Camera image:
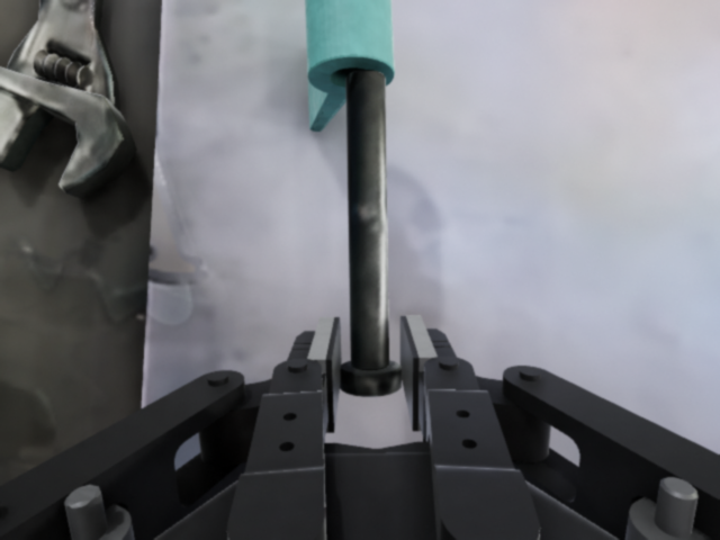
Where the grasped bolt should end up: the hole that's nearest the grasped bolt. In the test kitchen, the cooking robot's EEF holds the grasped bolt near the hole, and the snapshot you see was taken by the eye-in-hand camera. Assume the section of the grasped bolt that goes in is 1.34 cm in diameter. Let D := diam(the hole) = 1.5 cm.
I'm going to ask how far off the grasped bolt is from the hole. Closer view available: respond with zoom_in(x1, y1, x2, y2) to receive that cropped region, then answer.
zoom_in(250, 50, 450, 250)
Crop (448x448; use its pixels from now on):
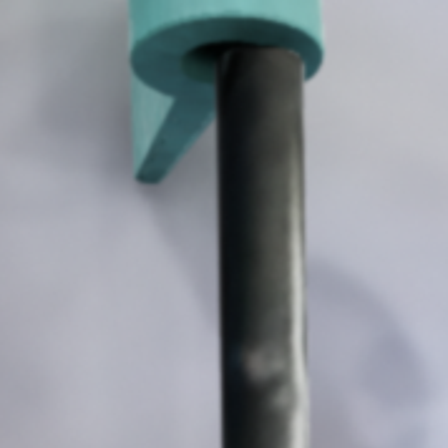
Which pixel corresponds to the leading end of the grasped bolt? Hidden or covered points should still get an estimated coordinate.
[258, 60]
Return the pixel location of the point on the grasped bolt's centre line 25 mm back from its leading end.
[261, 229]
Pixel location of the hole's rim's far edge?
[229, 85]
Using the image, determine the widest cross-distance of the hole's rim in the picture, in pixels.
97
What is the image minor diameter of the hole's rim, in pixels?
44
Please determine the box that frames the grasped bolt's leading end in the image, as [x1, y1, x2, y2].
[214, 43, 303, 76]
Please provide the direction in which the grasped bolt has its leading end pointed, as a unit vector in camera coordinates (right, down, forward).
[-0.02, -1.00, -0.05]
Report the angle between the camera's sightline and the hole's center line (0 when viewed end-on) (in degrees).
65
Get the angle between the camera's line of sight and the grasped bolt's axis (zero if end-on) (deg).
70
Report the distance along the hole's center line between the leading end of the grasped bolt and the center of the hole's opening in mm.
2 mm
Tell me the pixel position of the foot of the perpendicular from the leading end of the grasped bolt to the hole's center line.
[227, 74]
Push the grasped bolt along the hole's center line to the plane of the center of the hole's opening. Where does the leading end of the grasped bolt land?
[258, 50]
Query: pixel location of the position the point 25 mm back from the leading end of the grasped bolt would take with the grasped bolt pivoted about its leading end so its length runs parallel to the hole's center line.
[265, 225]
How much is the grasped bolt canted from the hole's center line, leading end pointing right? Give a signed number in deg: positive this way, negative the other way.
1
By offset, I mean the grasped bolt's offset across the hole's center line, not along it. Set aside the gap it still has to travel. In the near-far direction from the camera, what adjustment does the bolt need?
Move it farther from the camera.
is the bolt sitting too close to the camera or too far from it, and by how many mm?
too close to the camera, 4 mm
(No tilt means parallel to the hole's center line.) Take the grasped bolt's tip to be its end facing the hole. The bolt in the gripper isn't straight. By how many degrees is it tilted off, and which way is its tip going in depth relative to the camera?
4°, tip toward the camera
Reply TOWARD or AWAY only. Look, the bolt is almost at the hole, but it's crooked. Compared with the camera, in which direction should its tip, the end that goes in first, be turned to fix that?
AWAY
